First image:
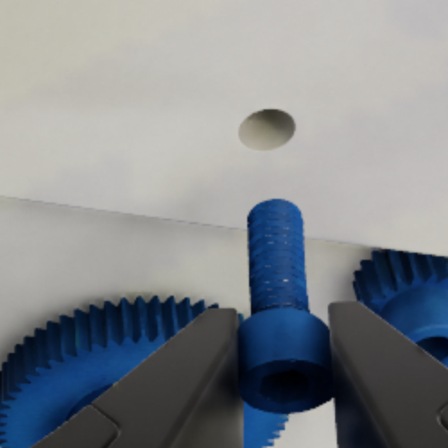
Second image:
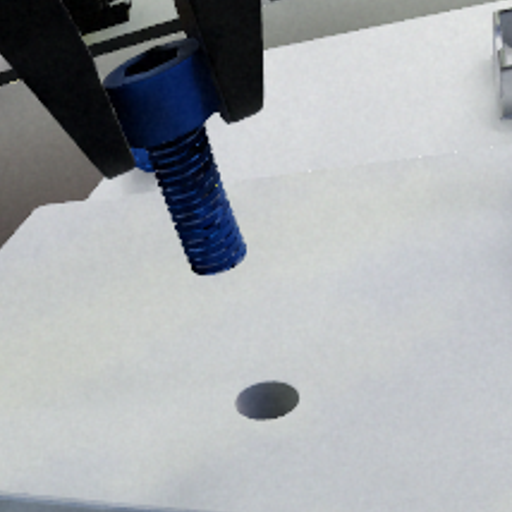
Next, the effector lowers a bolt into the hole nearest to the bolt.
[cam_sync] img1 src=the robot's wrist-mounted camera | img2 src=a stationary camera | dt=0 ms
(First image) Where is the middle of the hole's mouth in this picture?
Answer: [266, 131]

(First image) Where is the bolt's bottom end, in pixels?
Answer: [275, 217]

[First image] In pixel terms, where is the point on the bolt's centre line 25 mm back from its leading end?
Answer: [284, 368]

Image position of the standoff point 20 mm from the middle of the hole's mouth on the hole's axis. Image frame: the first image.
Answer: [289, 225]

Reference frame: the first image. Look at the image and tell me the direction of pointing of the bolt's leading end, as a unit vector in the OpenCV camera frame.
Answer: [-0.02, -0.72, 0.69]

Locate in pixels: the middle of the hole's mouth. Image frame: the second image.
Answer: [266, 399]

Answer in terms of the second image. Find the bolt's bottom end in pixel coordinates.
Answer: [219, 261]

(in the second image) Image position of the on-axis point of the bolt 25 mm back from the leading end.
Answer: [157, 86]

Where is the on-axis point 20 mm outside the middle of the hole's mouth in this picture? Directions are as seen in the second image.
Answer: [243, 280]

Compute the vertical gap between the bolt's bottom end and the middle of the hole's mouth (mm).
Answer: 21.6 mm

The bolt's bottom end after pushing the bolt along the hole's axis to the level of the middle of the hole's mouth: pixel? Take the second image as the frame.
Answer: [245, 388]

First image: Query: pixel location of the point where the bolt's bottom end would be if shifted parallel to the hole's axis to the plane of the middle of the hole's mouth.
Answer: [251, 114]

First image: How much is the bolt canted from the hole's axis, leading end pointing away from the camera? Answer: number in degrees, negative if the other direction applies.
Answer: 0

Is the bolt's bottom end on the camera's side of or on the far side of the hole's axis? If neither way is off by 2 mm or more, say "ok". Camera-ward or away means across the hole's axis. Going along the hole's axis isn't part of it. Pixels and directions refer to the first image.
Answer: camera's side

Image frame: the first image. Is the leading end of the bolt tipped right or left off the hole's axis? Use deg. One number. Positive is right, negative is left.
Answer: 7

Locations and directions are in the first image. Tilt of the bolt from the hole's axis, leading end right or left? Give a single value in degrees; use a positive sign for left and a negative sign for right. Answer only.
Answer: -7
